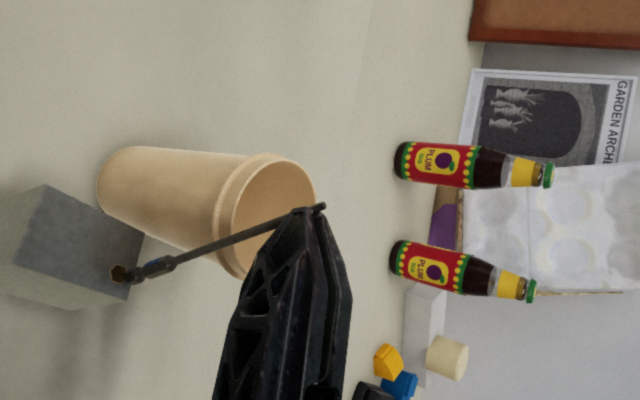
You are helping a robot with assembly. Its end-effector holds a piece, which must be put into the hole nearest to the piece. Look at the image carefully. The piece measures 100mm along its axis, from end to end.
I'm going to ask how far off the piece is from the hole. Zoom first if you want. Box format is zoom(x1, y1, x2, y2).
zoom(80, 200, 200, 320)
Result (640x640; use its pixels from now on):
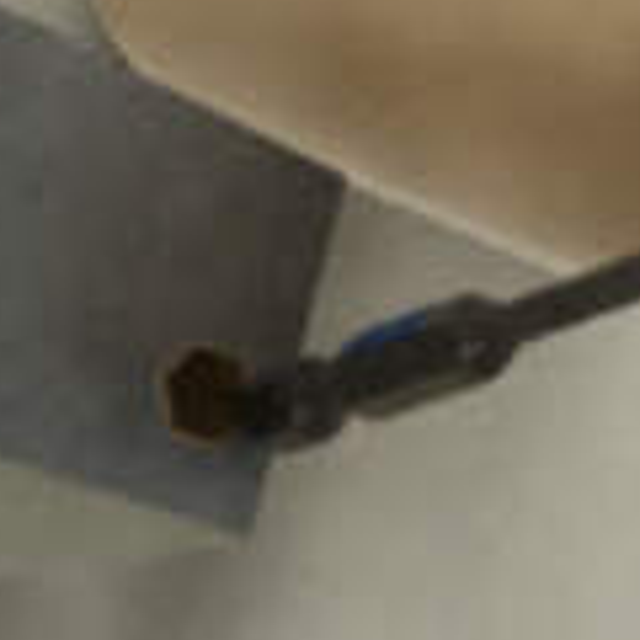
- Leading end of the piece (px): (269, 415)
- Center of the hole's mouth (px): (207, 394)
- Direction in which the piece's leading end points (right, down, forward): [-0.84, 0.32, 0.43]
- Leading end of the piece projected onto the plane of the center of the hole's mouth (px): (256, 418)

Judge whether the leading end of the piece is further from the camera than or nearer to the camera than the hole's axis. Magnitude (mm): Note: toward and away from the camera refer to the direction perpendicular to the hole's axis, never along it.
4.0 mm further

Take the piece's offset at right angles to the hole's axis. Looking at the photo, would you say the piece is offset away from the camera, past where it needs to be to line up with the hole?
Yes

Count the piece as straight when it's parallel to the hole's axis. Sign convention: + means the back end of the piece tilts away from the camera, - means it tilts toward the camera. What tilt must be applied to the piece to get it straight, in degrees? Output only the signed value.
+2

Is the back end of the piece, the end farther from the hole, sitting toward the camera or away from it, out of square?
Toward the camera

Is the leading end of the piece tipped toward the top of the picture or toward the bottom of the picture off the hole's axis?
Down

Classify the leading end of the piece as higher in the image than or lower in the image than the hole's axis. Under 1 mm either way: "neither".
Lower
